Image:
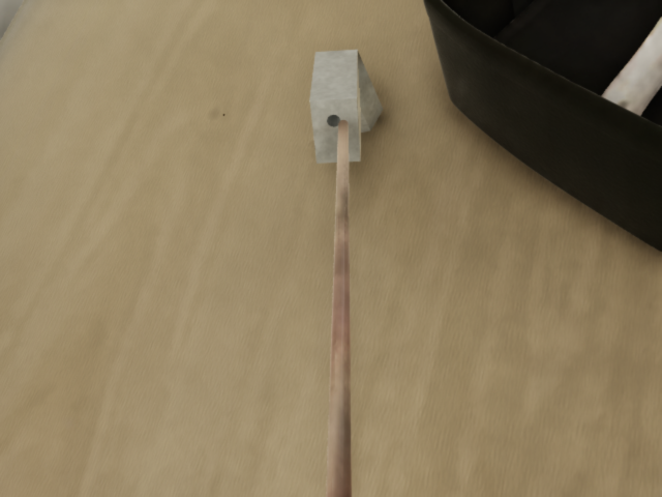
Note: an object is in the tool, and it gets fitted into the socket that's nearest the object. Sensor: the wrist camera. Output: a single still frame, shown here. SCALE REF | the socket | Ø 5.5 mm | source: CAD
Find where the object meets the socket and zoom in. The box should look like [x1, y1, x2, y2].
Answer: [300, 80, 410, 190]
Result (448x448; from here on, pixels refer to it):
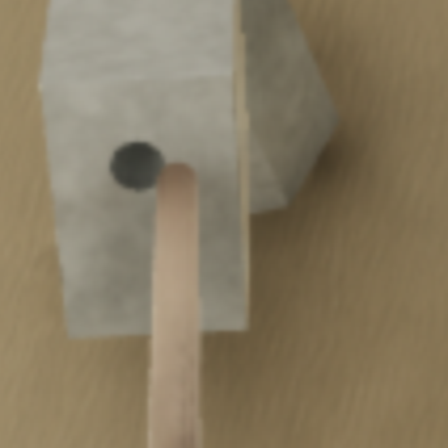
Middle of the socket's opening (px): (137, 166)
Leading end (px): (177, 174)
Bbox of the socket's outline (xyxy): [110, 141, 165, 191]
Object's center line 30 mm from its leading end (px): (175, 379)
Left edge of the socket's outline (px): (109, 165)
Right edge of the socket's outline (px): (166, 167)
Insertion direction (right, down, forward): [0.03, -0.65, 0.76]
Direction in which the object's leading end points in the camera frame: [0.02, -0.74, 0.67]

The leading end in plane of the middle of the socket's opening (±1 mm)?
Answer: Yes
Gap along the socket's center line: 0.5 mm
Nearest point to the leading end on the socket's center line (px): (137, 169)
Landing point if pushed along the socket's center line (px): (177, 171)
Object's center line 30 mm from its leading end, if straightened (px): (171, 342)

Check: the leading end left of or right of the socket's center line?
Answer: Right

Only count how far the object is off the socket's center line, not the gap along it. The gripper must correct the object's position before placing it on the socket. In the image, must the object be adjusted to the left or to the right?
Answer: To the left

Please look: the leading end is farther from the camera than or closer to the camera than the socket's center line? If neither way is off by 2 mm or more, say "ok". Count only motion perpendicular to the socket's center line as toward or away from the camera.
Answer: ok

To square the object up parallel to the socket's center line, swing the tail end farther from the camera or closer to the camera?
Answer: Closer
